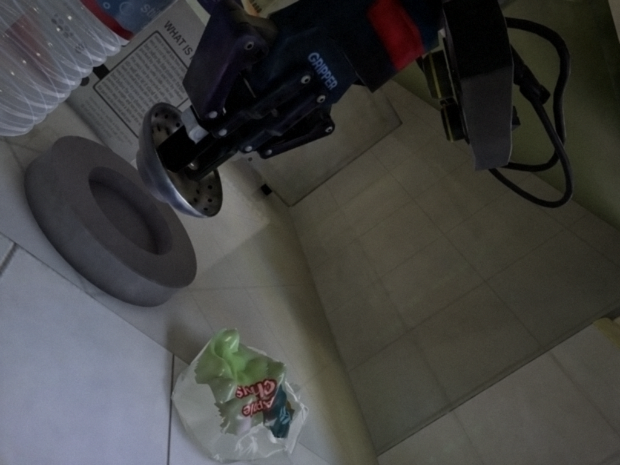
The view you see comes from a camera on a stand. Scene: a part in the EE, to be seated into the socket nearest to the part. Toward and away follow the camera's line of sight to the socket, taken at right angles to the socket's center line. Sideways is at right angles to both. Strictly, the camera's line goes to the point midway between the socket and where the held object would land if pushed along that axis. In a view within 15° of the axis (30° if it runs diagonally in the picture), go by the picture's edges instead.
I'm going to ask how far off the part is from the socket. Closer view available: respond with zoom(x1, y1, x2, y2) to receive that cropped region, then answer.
zoom(30, 100, 260, 330)
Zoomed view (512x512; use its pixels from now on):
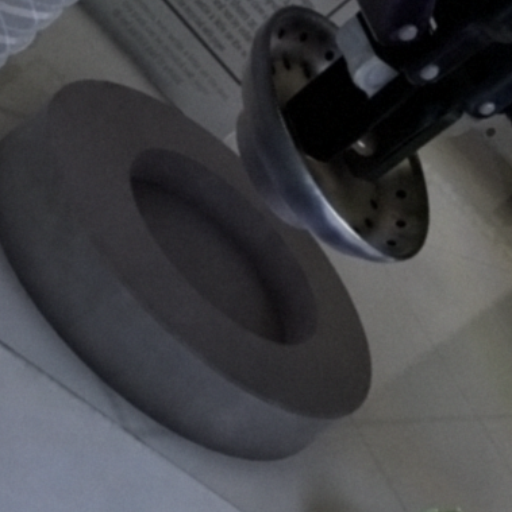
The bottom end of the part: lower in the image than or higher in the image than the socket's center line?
Higher
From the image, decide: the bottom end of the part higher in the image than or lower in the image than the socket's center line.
Higher
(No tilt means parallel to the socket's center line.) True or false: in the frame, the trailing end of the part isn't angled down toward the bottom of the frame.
False
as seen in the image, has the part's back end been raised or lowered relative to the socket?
it's been lowered.
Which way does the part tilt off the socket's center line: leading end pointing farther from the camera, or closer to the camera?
Farther
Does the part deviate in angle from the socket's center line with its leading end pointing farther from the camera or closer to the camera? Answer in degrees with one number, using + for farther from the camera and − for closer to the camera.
+9
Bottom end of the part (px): (281,167)
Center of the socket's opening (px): (230,246)
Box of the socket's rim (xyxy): [130, 148, 317, 345]
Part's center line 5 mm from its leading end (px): (295,161)
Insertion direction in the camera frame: [-0.80, 0.58, 0.15]
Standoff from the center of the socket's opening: 27.5 mm
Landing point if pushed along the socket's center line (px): (212,222)
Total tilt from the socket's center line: 16°
